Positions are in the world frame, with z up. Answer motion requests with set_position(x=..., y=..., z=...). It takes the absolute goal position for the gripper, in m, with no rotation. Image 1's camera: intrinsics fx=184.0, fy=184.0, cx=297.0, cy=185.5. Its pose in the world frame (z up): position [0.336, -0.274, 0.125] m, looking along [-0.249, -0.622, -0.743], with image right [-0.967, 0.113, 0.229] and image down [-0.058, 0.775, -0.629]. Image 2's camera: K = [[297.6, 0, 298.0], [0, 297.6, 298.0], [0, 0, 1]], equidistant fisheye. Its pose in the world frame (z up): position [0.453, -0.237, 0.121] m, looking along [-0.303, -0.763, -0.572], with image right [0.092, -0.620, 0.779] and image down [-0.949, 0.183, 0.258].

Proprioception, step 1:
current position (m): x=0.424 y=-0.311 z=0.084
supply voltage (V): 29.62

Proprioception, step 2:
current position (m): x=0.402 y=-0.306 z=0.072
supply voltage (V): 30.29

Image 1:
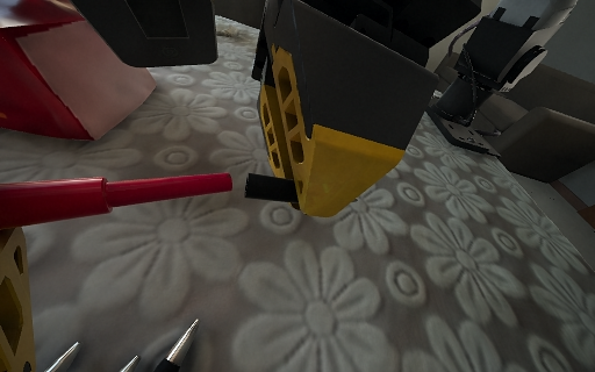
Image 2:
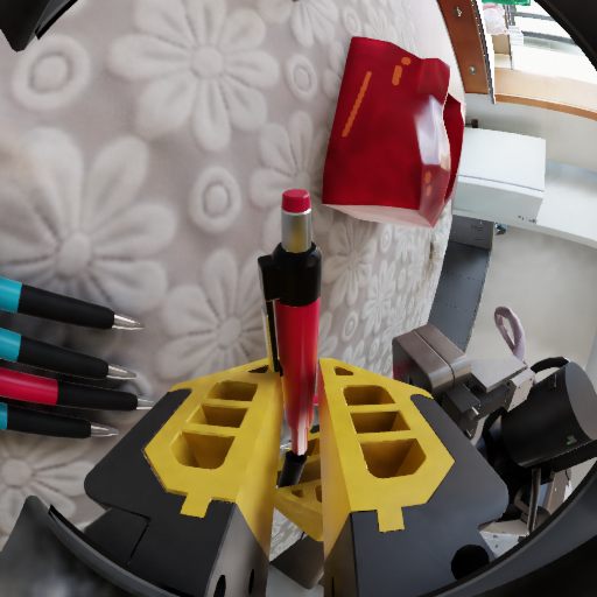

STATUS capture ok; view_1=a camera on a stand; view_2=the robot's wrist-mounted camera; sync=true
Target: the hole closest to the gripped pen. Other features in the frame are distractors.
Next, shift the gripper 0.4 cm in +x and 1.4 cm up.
set_position(x=0.406, y=-0.306, z=0.086)
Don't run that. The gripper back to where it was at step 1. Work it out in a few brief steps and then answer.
Now at x=0.402 y=-0.306 z=0.072
Move by x=0.022 y=-0.005 z=0.012
x: 0.402 + 0.022 = 0.424
y: -0.306 - 0.005 = -0.311
z: 0.072 + 0.012 = 0.084
=> set_position(x=0.424, y=-0.311, z=0.084)
